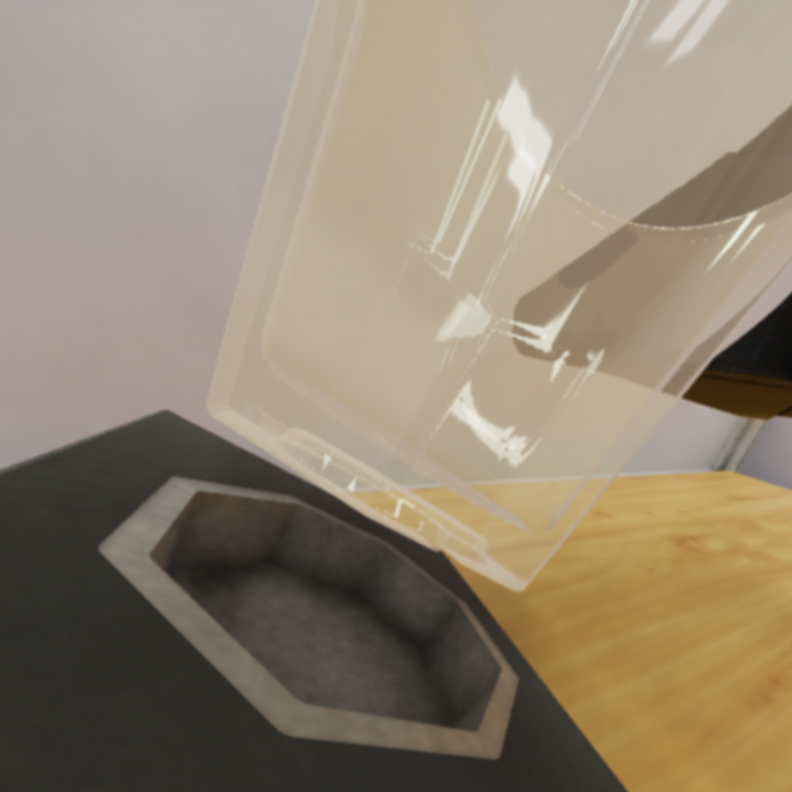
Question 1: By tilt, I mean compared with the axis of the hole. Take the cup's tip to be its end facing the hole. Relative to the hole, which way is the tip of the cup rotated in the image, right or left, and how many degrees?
Right, 2 degrees
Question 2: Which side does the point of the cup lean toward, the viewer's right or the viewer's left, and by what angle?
The viewer's right, 2°
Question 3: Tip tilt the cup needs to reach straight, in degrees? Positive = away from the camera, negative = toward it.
+5°
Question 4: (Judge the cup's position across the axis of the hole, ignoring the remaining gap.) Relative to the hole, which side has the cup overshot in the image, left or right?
Left
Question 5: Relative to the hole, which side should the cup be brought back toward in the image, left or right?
Right
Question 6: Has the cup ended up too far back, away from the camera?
Yes
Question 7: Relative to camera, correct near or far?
Near
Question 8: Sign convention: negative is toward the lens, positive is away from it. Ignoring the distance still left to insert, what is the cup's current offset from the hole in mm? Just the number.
2.4
